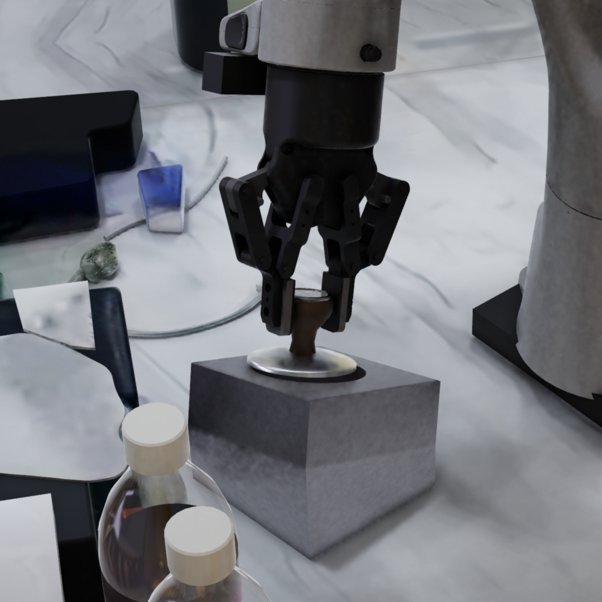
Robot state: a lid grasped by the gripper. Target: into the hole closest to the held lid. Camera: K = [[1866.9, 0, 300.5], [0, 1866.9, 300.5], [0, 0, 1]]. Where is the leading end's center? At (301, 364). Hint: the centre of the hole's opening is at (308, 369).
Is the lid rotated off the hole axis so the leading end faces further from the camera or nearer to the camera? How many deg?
1° further
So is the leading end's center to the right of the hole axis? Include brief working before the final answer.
Leading end at (301, 364), hole at (308, 369)
Gap along the axis ≈ 2.8 mm
Pushed straight in, it lands at (301, 368)
Its miss has a component of 7.1 px to the left
Scale that way ≈ 1.52 px/mm
Offset = 7.1 / 1.52 = 4.7 mm
Final answer: No
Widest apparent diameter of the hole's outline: 116 px
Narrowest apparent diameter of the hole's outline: 26 px
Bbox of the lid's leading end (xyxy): [247, 351, 356, 377]
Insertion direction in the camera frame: [-0.06, 0.98, 0.19]
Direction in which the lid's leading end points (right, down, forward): [-0.07, 0.98, 0.20]
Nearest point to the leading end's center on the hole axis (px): (308, 365)
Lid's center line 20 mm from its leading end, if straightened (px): (303, 334)
